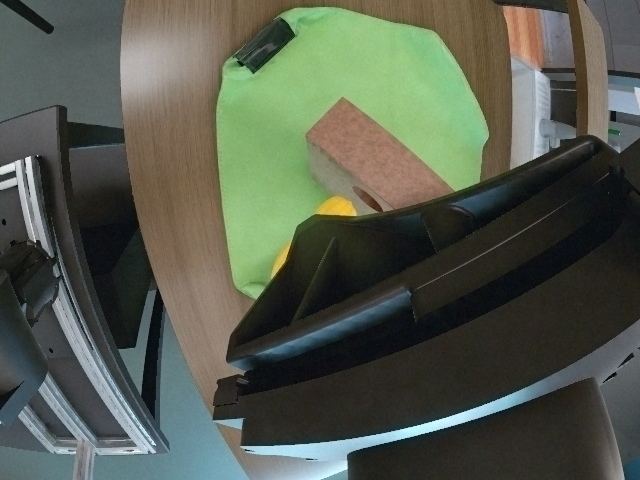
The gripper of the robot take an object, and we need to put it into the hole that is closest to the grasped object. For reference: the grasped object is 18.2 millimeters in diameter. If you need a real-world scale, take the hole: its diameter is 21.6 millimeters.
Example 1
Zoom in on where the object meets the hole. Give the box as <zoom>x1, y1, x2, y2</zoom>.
<zoom>320, 120, 430, 230</zoom>
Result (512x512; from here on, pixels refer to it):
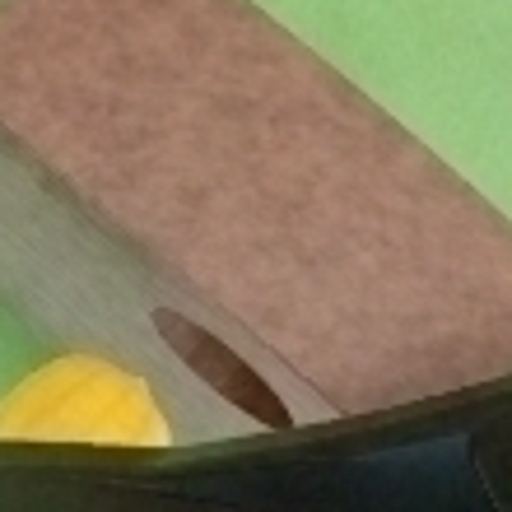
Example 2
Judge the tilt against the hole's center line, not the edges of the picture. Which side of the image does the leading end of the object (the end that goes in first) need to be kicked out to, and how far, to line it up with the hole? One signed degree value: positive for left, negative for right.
3°
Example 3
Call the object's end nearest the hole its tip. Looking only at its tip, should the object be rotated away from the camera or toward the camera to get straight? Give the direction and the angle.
Away from the camera, 4°
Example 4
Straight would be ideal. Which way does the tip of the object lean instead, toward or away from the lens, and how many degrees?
Toward the lens, 4°
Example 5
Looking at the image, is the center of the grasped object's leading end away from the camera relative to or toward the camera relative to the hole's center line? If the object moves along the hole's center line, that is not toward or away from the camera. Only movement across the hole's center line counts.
toward
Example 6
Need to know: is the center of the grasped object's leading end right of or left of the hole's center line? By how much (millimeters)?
left, 6 mm
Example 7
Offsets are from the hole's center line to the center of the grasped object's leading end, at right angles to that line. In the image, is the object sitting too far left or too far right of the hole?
Left
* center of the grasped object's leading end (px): (142, 377)
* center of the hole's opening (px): (221, 370)
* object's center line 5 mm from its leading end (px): (109, 411)
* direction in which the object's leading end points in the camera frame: [0.69, -0.72, -0.06]
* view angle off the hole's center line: 77°
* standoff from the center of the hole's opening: 9 mm
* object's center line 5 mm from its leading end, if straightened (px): (111, 413)
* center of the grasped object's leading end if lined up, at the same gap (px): (171, 428)
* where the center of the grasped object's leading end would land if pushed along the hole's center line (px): (196, 315)
